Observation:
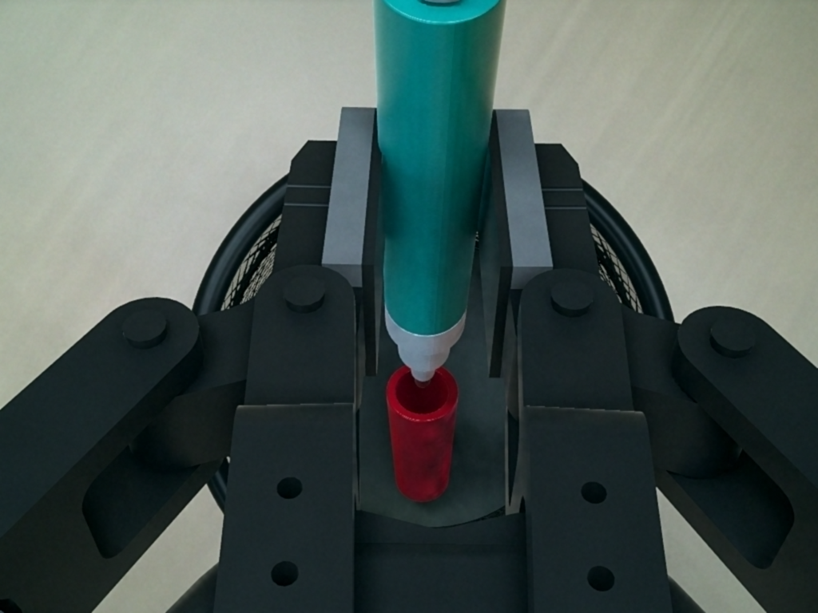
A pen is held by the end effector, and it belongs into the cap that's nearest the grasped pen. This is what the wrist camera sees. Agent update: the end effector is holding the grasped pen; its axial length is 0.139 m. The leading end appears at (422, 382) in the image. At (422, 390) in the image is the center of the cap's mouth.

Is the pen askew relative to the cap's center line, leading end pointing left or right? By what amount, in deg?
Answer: Left, 1 degree
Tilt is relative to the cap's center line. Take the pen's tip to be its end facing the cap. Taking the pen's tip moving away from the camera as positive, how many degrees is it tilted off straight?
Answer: 12°
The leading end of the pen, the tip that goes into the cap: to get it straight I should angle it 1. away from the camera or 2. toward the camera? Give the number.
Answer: 2
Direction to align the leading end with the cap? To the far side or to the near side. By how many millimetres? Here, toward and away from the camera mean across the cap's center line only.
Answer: Near side, 1.0 mm
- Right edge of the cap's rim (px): (449, 390)
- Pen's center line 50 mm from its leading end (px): (426, 283)
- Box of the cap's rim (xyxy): [395, 368, 449, 413]
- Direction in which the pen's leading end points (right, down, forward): [0.00, 0.44, 0.90]
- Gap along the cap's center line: 1.9 mm
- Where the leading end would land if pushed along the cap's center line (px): (422, 386)
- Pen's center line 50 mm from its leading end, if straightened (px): (423, 238)
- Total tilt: 12 degrees
